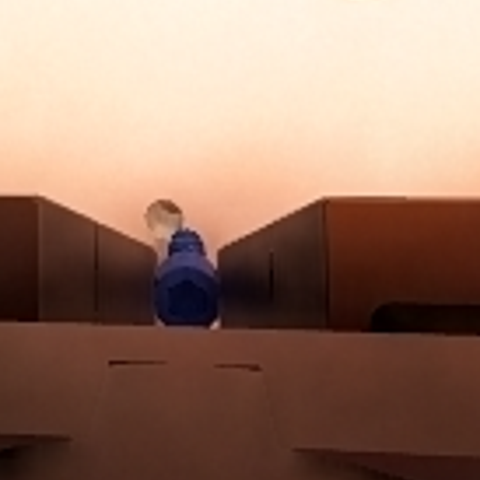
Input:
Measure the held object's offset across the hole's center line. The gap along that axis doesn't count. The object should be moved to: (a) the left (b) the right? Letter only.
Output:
a

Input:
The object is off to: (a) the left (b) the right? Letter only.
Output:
b

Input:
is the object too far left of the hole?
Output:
no

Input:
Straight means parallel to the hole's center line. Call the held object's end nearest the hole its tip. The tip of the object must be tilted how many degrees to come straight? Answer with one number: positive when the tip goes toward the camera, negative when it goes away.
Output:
+9°

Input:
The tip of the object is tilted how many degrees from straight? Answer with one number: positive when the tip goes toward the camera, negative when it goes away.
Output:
-9°

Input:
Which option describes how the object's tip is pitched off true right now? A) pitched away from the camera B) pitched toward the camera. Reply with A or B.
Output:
A

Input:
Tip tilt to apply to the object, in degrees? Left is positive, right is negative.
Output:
-6°

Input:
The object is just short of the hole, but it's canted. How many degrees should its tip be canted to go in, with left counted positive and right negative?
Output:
-6°

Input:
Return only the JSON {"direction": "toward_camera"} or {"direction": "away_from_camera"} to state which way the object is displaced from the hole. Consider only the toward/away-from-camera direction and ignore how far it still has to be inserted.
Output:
{"direction": "away_from_camera"}

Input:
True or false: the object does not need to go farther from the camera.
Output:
True

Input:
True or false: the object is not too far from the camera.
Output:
False
